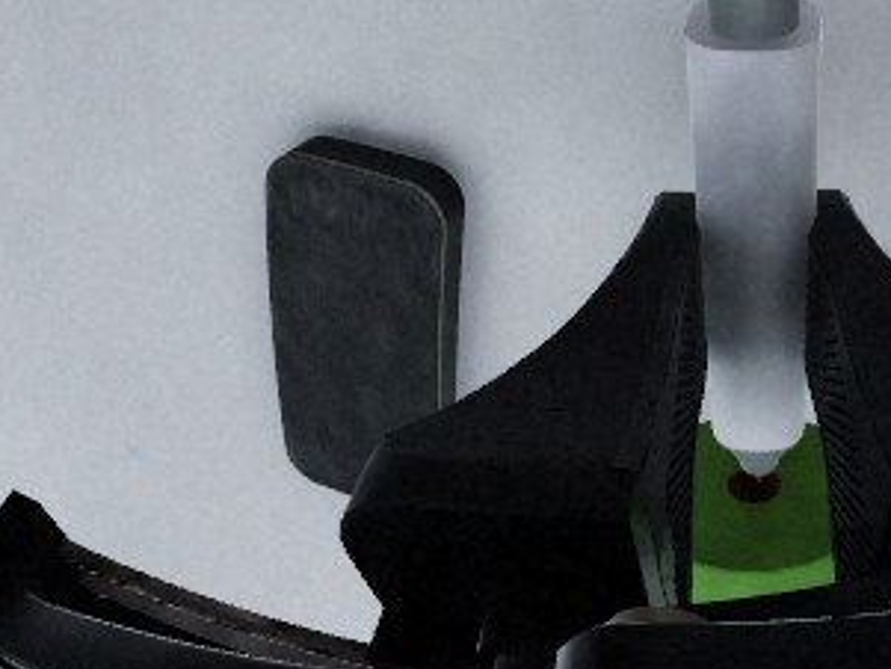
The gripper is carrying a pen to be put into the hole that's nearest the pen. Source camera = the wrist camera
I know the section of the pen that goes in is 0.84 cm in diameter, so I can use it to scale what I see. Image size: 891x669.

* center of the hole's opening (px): (754,484)
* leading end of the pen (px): (758,480)
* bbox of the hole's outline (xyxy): [726, 467, 781, 502]
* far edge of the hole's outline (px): (754,467)
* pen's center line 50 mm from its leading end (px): (757,317)
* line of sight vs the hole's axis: 47°
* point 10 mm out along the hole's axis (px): (754,449)
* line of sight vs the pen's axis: 31°
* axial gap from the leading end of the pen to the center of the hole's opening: 5 mm
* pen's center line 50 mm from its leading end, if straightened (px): (760,266)
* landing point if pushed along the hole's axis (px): (758,498)

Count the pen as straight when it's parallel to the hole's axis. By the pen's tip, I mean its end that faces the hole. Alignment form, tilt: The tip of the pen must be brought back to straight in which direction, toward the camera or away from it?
The tip must be brought back 16° toward the camera.

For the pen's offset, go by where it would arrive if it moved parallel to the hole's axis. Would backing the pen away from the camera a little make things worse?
No
